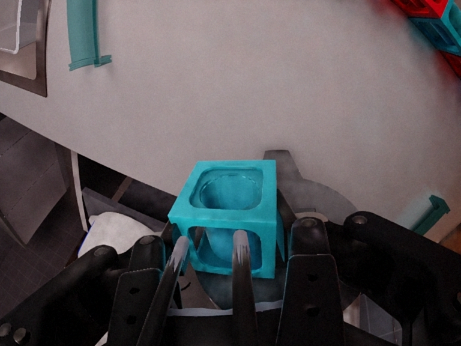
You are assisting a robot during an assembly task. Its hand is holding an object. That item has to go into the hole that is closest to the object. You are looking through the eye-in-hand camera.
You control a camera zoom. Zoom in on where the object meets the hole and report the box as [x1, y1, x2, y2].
[100, 66, 380, 346]
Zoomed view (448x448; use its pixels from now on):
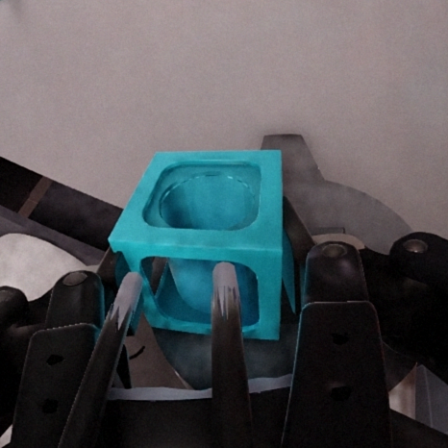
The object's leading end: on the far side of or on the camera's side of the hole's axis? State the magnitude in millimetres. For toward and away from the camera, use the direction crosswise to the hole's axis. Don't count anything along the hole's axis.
Camera's side, 7 mm
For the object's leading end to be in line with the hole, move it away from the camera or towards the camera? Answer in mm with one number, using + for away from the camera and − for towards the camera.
+7
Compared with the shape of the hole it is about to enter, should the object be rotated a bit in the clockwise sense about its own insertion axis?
No
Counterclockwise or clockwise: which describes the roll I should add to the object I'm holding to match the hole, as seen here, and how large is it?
Counterclockwise, 3°.
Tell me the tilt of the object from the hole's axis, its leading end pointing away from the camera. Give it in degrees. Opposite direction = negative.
-4
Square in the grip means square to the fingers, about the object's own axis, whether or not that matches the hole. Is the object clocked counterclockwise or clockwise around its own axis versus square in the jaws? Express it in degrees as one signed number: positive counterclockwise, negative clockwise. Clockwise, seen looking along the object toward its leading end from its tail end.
-12
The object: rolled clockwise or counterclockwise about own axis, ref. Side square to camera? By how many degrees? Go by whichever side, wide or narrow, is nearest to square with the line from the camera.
Clockwise, 17 deg
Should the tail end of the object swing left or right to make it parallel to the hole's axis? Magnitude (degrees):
Right, 1 deg
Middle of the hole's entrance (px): (295, 270)
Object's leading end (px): (221, 284)
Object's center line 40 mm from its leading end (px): (206, 202)
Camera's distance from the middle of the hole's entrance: 13.5 cm
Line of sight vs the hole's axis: 35 deg
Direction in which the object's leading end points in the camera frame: [0.14, 0.83, 0.54]
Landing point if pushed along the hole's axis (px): (222, 287)
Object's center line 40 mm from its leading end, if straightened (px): (208, 209)
